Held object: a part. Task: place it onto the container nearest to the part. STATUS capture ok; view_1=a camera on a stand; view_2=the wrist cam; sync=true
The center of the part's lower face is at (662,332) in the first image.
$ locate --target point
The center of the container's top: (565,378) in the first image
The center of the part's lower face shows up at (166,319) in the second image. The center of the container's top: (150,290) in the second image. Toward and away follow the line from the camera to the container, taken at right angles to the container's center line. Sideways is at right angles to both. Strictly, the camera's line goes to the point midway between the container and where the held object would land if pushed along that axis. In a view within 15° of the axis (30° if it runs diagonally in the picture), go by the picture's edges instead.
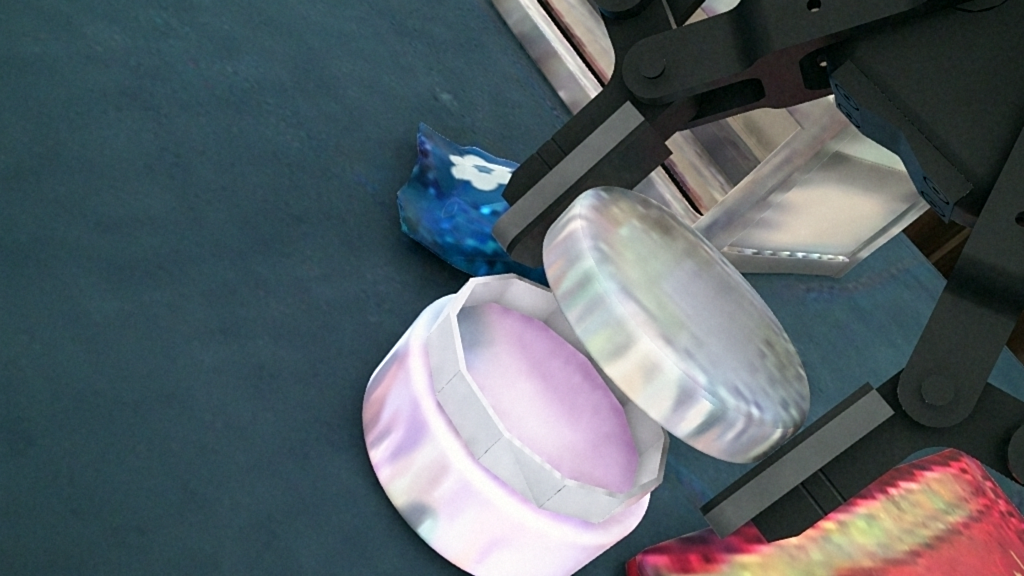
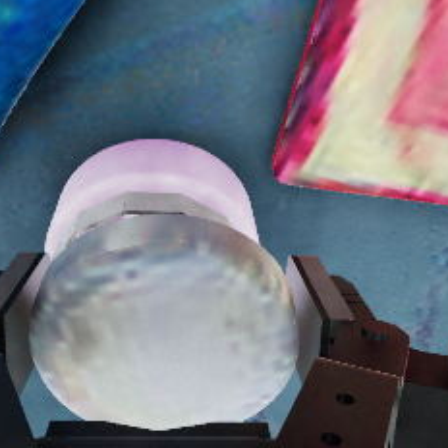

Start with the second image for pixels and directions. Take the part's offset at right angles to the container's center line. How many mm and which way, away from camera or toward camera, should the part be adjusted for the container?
9 mm away from the camera.
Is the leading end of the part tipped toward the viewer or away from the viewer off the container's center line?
Away
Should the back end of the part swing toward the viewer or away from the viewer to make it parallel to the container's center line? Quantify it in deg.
Away, 3°
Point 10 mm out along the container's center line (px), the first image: (597,347)
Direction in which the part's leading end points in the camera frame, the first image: [-0.61, 0.64, 0.46]
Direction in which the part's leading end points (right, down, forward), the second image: [-0.02, -0.50, 0.87]
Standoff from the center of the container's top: 19 mm
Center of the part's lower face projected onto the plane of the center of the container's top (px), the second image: (167,265)
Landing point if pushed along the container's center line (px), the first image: (601,388)
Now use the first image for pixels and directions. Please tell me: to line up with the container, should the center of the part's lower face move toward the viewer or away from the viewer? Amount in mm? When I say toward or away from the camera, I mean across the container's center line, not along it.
Toward, 7 mm
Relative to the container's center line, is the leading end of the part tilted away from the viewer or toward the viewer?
Toward
